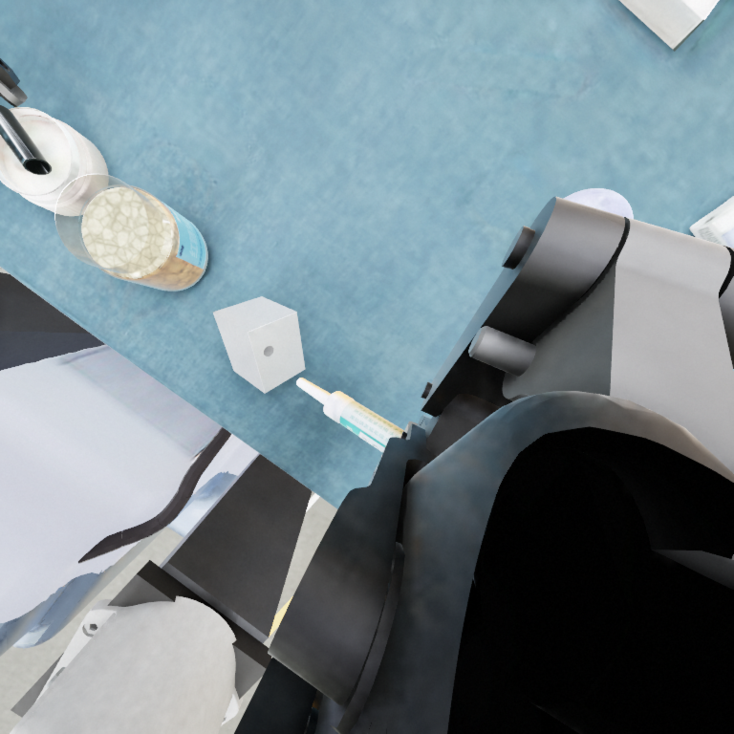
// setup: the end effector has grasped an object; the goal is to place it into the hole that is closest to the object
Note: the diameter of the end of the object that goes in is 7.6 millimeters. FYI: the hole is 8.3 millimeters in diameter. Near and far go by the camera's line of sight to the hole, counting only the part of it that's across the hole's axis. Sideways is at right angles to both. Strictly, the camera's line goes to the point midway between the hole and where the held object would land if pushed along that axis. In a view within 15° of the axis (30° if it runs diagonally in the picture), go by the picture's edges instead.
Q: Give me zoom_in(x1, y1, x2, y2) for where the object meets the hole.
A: zoom_in(240, 300, 350, 410)
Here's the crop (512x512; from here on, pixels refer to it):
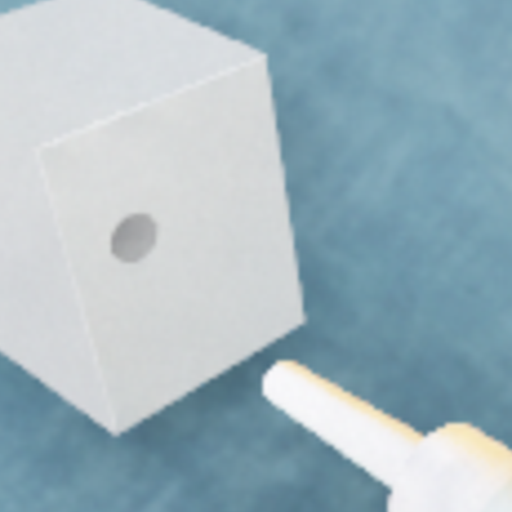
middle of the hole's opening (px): [134, 238]
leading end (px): [279, 380]
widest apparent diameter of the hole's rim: 54 px
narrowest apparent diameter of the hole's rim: 43 px
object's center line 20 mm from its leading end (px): [379, 443]
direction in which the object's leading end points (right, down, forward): [-0.78, -0.39, 0.50]
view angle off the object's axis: 49°
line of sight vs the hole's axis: 41°
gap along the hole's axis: 38.7 mm
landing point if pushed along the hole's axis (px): [114, 276]
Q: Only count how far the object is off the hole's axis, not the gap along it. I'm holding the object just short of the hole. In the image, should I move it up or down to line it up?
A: up
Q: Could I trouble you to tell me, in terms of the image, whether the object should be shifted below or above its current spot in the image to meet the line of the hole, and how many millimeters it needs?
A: Above, 6.6 mm
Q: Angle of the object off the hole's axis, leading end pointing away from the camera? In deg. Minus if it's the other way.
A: 1
